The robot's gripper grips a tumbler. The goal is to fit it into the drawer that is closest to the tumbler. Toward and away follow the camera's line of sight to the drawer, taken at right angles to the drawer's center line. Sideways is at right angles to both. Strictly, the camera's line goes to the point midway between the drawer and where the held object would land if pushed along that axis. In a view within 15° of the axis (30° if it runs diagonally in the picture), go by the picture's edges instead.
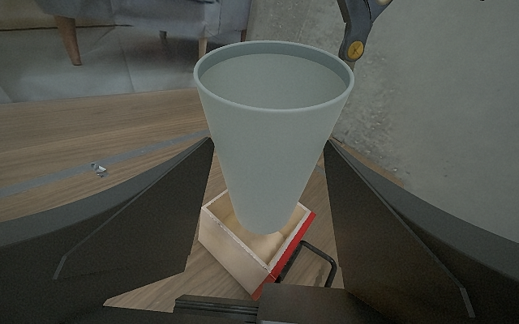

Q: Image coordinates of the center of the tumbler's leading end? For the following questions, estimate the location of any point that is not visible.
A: [263, 206]

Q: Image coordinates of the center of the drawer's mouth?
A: [260, 209]

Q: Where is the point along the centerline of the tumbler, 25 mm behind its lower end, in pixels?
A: [263, 196]

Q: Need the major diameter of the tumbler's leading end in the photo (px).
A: 57

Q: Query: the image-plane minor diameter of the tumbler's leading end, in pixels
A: 52

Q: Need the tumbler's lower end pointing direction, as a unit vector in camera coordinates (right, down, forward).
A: [-0.02, 0.65, 0.76]

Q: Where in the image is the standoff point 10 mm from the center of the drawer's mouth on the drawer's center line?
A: [262, 205]

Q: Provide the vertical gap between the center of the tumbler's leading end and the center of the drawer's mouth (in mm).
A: 23

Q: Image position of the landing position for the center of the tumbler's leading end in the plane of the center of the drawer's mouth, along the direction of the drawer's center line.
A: [258, 216]

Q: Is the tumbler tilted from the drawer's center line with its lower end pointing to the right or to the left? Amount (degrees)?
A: 10 deg right

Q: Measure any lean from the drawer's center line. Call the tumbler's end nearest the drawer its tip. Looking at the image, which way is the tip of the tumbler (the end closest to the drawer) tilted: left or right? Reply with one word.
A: right

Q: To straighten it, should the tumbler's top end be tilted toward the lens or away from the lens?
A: Away from the lens, 13 degrees.

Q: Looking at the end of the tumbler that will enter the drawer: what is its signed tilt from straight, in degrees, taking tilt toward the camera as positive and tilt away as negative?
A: -13°

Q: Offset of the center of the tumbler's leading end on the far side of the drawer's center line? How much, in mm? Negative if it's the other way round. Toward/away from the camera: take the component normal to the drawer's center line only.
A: -11
